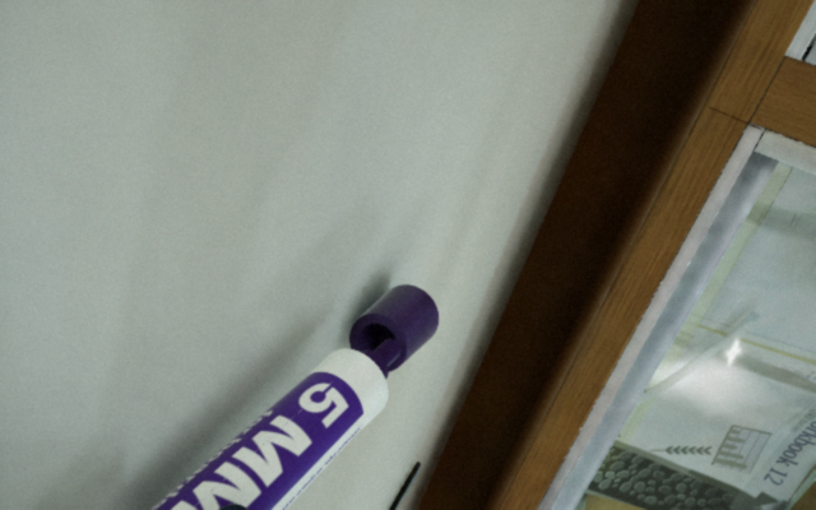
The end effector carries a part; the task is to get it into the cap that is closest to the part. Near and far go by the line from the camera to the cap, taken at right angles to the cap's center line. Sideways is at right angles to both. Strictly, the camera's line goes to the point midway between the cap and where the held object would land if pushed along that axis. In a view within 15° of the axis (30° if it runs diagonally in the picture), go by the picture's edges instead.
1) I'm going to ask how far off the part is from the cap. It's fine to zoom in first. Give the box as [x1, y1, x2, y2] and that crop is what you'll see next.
[330, 250, 500, 420]
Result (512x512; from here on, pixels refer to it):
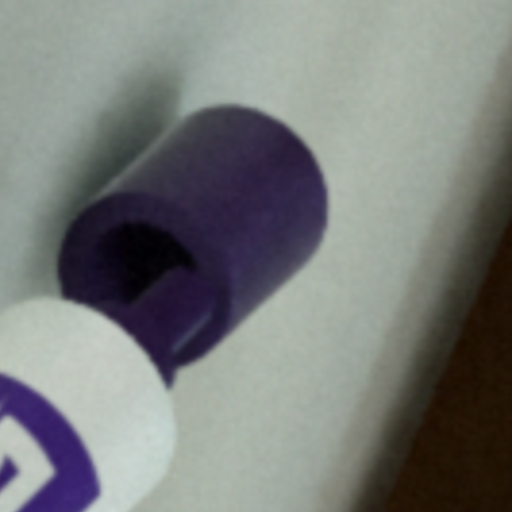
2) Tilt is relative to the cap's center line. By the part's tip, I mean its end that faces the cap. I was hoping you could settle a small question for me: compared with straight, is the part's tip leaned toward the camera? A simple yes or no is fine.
Yes
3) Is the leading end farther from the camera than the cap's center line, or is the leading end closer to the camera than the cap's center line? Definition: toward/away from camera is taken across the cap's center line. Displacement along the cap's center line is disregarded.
closer
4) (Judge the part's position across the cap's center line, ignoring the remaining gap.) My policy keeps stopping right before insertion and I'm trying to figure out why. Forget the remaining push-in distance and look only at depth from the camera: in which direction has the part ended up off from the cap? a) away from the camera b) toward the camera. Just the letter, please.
b
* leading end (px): [199, 283]
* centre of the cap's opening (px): [142, 283]
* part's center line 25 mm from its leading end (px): [34, 440]
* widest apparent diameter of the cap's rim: 129 px
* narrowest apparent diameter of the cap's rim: 109 px
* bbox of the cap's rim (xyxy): [84, 223, 202, 343]
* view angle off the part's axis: 41°
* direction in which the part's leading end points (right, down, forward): [0.46, -0.35, 0.82]
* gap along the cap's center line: 7.9 mm
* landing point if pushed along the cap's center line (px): [233, 250]
